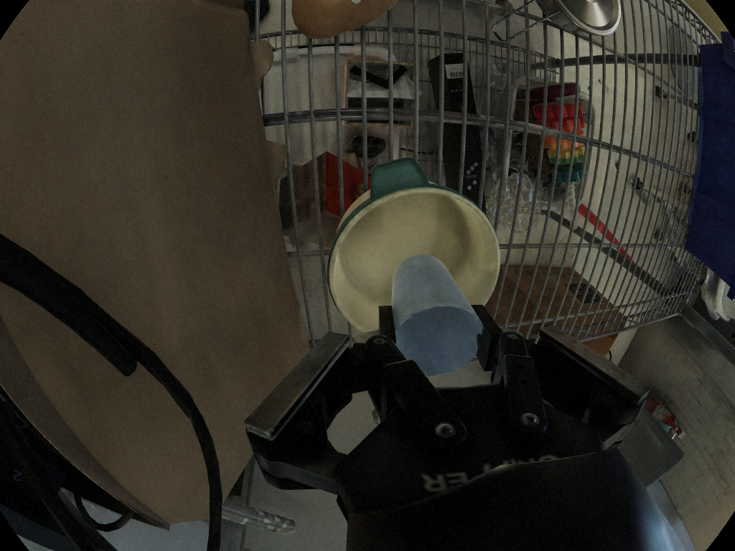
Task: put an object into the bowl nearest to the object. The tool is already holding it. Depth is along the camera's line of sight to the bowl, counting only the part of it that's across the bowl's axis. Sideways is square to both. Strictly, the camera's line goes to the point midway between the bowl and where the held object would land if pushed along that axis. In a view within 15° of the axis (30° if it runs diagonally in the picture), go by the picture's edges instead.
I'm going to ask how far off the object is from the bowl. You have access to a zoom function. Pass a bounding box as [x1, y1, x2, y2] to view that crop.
[260, 40, 590, 370]
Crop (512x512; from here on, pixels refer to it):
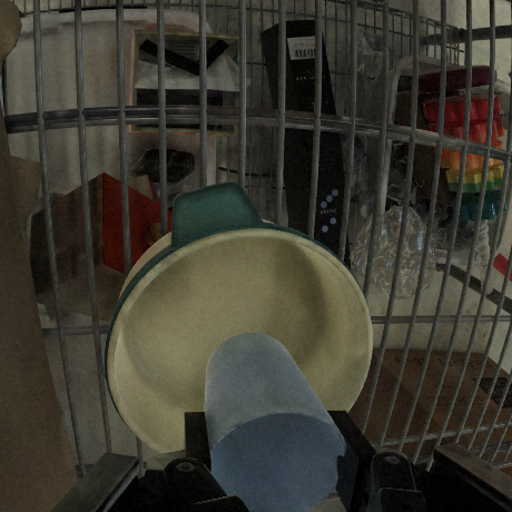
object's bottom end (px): [248, 370]
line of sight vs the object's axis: 31°
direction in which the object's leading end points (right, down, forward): [0.01, -0.49, 0.87]
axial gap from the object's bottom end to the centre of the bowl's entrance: 2.1 mm
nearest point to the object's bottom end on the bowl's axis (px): [249, 371]
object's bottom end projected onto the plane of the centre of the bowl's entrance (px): [247, 368]

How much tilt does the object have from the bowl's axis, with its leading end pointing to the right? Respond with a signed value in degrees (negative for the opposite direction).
5
